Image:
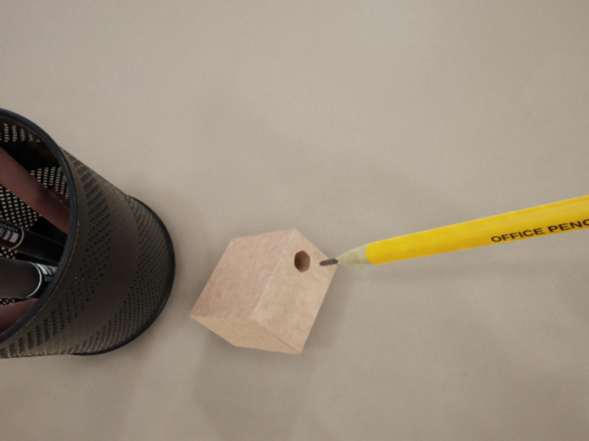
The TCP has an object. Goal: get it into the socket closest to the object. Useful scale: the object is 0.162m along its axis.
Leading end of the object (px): (320,264)
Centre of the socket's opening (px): (302,261)
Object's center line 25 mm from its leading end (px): (372,253)
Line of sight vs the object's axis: 43 deg
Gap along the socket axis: 8.5 mm
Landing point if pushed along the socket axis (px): (304,265)
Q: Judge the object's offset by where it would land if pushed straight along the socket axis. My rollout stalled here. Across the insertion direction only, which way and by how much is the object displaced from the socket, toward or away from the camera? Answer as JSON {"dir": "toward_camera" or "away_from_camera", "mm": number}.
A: {"dir": "away_from_camera", "mm": 0.9}
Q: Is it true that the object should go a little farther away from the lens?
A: No
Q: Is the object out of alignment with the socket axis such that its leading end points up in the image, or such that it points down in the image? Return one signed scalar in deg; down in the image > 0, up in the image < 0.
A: 5
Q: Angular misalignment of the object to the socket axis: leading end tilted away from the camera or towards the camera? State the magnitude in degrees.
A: 1 deg away
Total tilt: 5 deg
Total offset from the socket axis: 1.7 mm
